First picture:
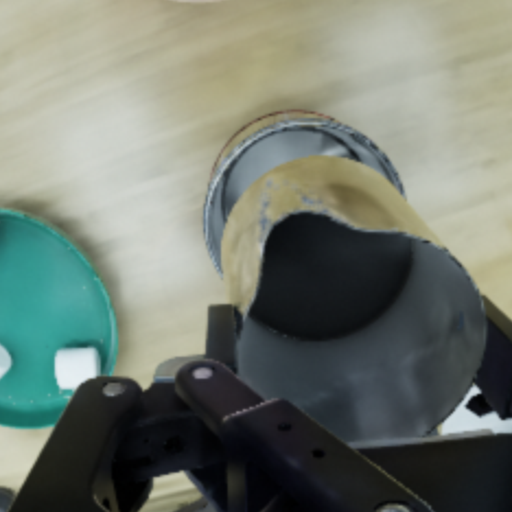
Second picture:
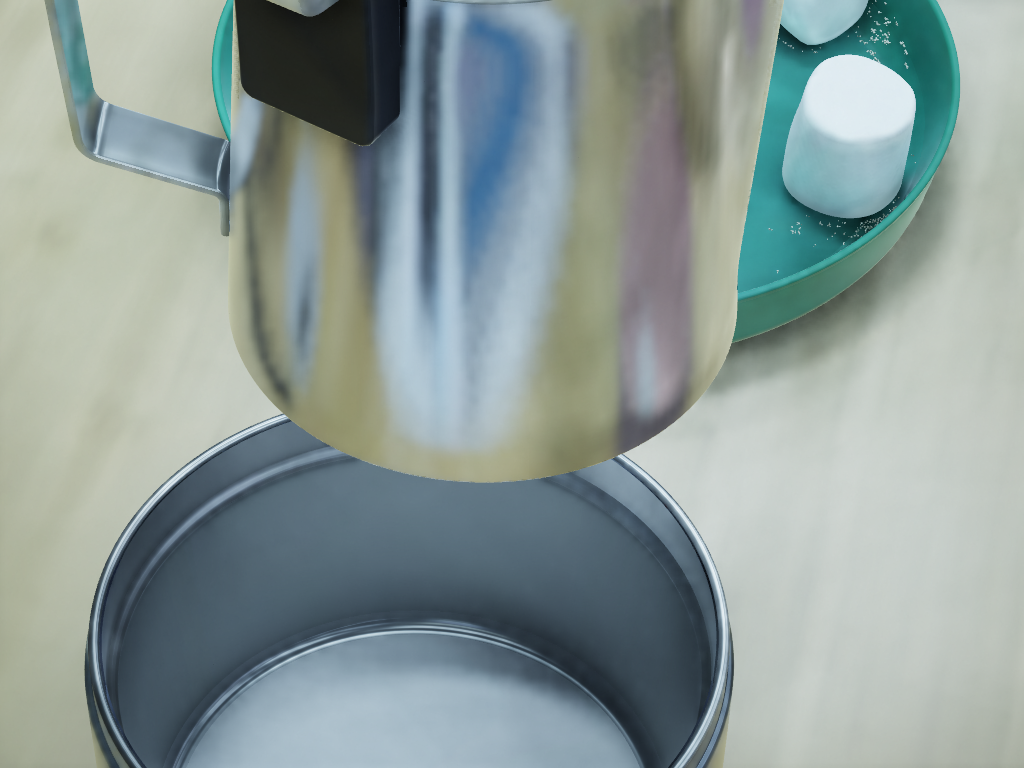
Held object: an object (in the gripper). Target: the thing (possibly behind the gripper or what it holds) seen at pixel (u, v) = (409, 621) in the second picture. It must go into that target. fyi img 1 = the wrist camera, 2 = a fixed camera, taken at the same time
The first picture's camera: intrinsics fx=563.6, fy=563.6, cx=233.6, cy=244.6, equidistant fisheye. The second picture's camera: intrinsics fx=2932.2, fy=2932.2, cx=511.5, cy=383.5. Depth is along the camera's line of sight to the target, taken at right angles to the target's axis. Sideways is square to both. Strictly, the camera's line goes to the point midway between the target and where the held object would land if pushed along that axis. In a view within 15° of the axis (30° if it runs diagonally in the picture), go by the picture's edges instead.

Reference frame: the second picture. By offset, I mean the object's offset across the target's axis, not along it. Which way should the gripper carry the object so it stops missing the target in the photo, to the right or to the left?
It should carry it to the left.
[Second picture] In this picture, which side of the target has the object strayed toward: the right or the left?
It has strayed toward the right.
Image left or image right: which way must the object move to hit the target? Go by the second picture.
Image left
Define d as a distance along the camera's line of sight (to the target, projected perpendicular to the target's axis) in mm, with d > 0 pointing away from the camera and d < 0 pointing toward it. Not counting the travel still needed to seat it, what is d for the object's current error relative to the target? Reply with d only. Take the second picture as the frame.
-1
